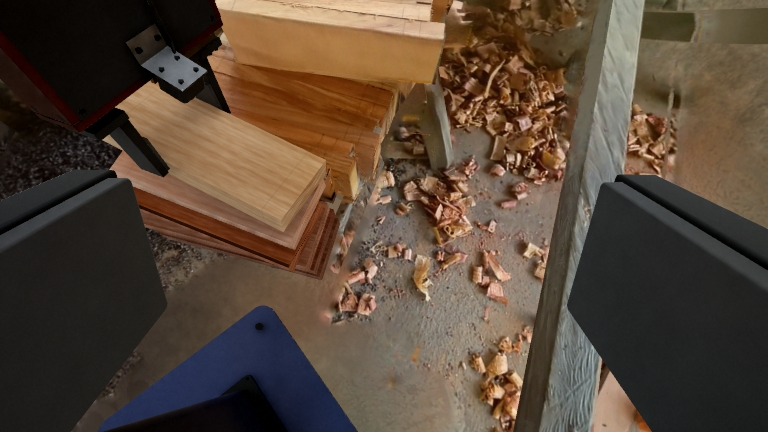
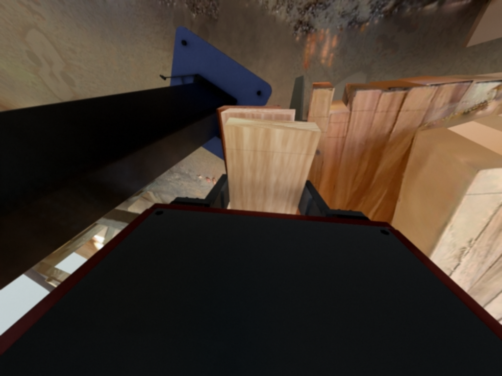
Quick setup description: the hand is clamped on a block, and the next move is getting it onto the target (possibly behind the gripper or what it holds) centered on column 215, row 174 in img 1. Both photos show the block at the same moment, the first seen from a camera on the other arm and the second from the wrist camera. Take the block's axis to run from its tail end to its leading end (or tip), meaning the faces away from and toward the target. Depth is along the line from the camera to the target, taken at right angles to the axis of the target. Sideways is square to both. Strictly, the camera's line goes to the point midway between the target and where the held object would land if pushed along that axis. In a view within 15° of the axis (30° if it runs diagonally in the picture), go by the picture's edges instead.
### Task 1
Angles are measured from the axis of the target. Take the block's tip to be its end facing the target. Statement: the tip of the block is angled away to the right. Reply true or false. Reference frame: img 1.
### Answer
false

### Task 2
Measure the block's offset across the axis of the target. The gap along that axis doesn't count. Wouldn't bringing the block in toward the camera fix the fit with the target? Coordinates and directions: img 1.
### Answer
Yes

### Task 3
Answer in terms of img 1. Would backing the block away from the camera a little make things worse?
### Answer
Yes

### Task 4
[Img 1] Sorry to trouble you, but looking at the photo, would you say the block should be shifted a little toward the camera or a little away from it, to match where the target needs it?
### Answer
toward

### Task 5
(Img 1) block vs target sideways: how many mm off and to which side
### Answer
11.0 mm, right

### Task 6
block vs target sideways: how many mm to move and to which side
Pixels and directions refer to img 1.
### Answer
11.0 mm, left

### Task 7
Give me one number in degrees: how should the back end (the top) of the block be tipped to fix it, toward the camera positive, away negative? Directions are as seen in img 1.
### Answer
+3°

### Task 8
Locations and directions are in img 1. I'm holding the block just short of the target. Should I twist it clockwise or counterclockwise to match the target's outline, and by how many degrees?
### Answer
Counterclockwise, 5 degrees.

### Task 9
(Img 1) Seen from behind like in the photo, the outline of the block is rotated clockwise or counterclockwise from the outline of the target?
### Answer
clockwise
